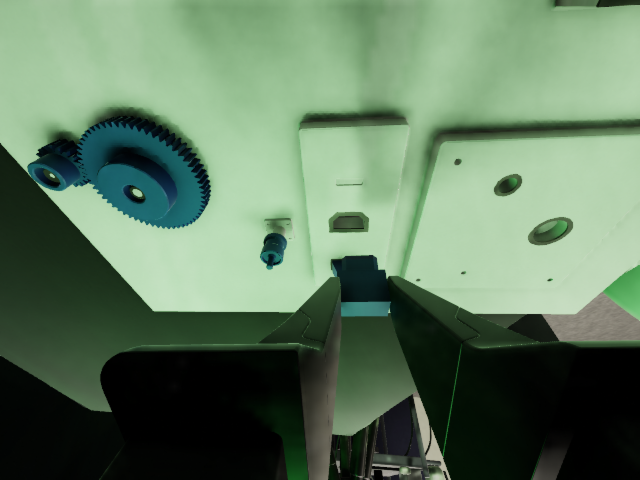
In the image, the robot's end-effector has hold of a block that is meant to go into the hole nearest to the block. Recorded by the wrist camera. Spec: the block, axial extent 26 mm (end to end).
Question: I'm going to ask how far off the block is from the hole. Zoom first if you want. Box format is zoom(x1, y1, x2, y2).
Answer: zoom(270, 180, 420, 330)
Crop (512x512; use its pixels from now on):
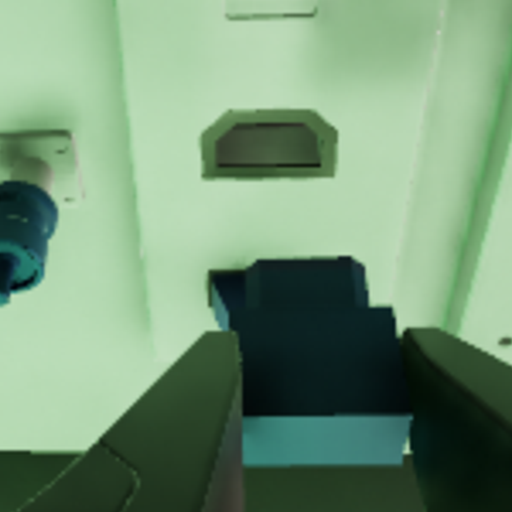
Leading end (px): (304, 275)
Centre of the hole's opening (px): (269, 145)
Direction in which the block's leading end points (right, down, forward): [0.04, -0.72, 0.70]
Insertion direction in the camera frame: [0.04, -0.68, 0.74]
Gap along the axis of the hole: 33.2 mm
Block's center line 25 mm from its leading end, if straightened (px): (319, 427)
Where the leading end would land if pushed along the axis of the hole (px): (290, 131)
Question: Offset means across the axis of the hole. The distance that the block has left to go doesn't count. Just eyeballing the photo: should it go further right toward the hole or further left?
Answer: It should go further left.
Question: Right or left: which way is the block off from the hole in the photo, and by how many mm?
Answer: Right, 3.8 mm
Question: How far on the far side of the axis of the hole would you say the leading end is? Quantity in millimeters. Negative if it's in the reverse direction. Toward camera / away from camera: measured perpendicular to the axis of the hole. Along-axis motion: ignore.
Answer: -2.6
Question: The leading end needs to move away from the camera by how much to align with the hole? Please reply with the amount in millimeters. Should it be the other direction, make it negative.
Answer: +2.6
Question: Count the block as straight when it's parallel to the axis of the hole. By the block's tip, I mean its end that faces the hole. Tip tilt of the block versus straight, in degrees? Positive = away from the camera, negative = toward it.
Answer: -3°
